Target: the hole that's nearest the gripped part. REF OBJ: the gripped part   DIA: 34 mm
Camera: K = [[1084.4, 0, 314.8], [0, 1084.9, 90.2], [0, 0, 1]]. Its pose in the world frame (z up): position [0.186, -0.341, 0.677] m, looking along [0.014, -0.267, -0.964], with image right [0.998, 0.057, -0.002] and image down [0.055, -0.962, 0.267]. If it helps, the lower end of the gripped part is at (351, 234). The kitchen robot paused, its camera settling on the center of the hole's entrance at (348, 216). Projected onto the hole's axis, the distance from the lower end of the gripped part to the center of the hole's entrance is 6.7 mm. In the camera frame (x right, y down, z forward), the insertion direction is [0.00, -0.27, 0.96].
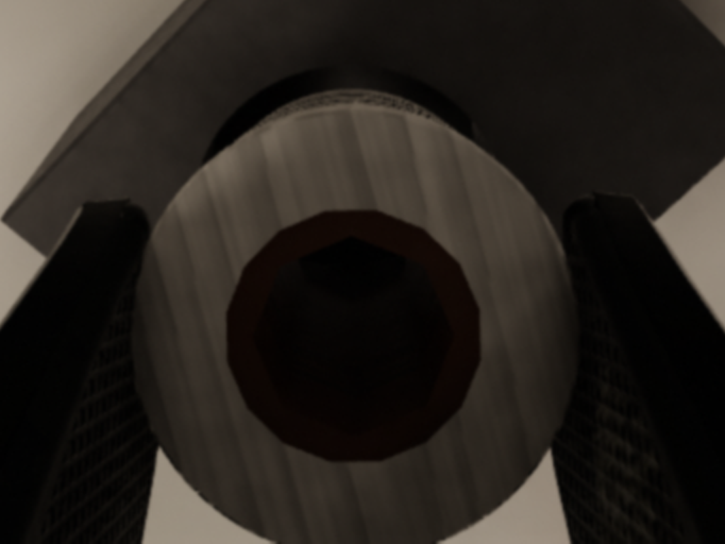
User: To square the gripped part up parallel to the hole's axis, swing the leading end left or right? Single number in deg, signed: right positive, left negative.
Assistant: -1

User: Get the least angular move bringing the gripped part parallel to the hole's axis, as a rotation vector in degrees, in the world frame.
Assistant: [13, 2, 0]

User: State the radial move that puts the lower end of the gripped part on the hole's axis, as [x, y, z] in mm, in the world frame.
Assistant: [-0.2, -0.5, 0.0]

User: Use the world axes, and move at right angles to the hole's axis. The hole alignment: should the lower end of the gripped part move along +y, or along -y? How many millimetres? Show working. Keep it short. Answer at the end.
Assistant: Move right ≈ -0.3 mm, along [0.99, 0.14, 0.00]
Move to the far side ≈ 0.5 mm, along [0.14, -0.99, 0.00]
y: -0.3 × 0.14 + 0.5 × -0.99 = -0.5 mm
Answer: -y, 0.5 mm

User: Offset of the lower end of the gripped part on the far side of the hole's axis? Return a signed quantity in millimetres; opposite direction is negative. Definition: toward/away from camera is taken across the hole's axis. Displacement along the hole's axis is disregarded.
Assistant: -0.5

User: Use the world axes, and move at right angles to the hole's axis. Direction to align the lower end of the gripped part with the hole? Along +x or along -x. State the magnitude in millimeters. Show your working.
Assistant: Move right ≈ -0.3 mm, along [0.99, 0.14, 0.00]
Move to the far side ≈ 0.5 mm, along [0.14, -0.99, 0.00]
x: -0.3 × 0.99 + 0.5 × 0.14 = -0.2 mm
Answer: -x, 0.2 mm

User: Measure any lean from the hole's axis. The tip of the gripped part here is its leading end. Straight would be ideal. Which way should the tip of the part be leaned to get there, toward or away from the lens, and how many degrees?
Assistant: Toward the lens, 14°

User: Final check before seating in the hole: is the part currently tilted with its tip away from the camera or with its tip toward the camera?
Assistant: It is tilted with its tip 14° away from the camera.

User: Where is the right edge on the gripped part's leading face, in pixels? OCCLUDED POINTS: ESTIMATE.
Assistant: (497, 223)

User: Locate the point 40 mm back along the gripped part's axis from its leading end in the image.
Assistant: (352, 317)

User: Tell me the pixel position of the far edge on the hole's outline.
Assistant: (358, 356)

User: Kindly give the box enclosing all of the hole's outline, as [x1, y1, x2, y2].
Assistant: [193, 65, 504, 356]

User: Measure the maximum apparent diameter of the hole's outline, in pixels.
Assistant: 312 px

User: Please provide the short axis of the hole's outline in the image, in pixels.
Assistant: 289 px

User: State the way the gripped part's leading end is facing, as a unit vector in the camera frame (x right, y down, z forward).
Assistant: [0.03, -0.03, 1.00]

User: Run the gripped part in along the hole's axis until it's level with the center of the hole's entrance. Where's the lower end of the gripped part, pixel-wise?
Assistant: (350, 212)
